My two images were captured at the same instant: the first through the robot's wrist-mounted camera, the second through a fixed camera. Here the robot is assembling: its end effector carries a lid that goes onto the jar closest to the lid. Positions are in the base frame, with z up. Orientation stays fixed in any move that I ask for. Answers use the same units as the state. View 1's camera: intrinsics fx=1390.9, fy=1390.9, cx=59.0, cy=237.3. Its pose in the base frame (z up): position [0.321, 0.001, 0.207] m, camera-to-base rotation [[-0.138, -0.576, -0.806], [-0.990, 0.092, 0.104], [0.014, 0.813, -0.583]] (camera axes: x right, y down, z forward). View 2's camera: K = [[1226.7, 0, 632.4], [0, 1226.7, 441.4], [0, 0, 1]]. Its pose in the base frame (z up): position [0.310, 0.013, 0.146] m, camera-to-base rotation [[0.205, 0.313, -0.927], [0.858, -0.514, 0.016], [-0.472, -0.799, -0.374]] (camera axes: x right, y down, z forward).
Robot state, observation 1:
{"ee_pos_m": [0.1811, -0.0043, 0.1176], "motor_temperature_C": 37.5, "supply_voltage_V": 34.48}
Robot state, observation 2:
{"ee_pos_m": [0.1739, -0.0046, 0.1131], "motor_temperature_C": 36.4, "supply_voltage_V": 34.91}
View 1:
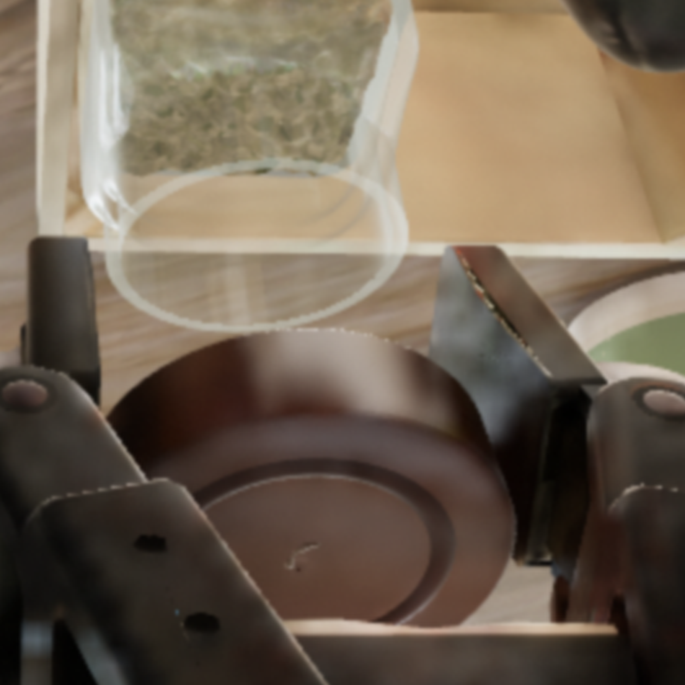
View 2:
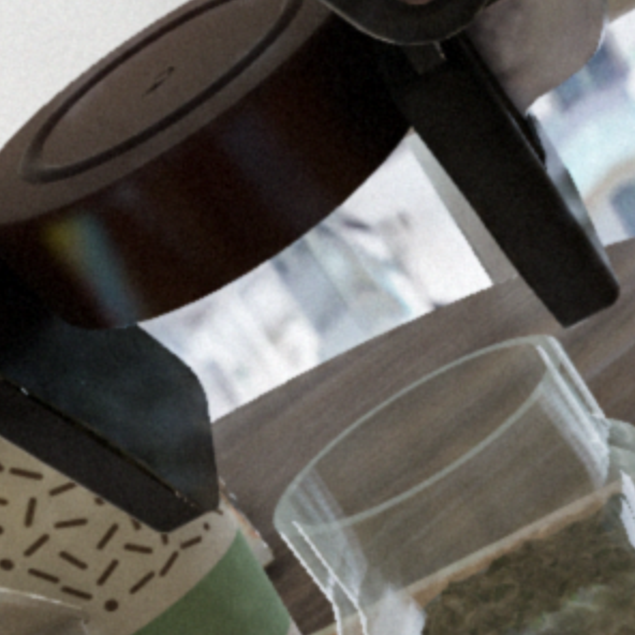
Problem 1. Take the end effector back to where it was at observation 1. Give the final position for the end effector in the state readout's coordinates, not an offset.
[0.1811, -0.0043, 0.1176]
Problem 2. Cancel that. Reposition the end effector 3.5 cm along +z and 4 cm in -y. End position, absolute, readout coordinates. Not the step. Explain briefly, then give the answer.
Now at [0.1739, -0.0046, 0.1131]
Move by [0.0000, -0.0400, 0.0350]
x: 0.1739 + 0.0000 = 0.1739
y: -0.0046 - 0.0400 = -0.0446
z: 0.1131 + 0.0350 = 0.1481
Answer: [0.1739, -0.0446, 0.1481]
